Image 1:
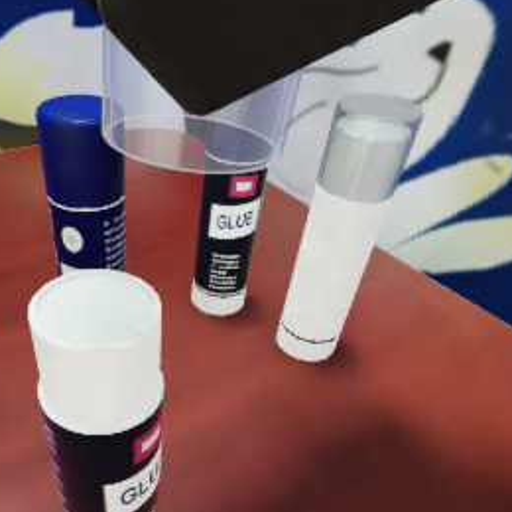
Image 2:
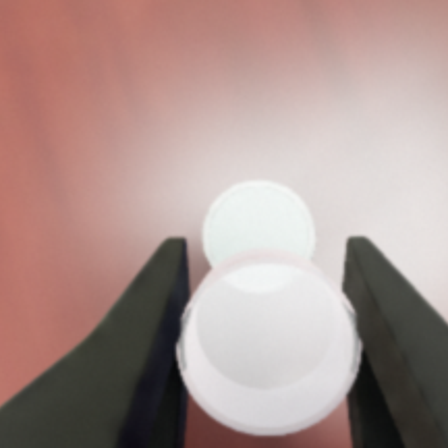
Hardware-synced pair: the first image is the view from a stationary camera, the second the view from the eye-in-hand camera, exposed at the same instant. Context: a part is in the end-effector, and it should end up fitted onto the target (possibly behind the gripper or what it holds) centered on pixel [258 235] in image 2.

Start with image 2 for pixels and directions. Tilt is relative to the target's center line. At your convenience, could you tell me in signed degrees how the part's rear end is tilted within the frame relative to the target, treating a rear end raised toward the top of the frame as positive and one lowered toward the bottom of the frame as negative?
-4°
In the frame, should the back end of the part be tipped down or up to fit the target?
up
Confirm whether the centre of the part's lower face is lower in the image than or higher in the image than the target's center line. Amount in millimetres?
15.3 mm lower
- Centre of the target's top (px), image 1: (95, 305)
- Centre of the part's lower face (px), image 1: (191, 140)
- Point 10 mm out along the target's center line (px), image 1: (91, 252)
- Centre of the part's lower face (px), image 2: (265, 322)
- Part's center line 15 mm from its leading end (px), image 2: (267, 337)
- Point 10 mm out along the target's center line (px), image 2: (257, 234)
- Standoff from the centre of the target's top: 25.3 mm
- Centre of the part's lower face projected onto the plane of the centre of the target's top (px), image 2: (267, 312)
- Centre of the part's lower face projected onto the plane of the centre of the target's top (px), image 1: (180, 290)
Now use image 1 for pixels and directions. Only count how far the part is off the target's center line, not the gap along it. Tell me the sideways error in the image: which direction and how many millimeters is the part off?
Right, 14.8 mm
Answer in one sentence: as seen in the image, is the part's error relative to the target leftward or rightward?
Its error is rightward.
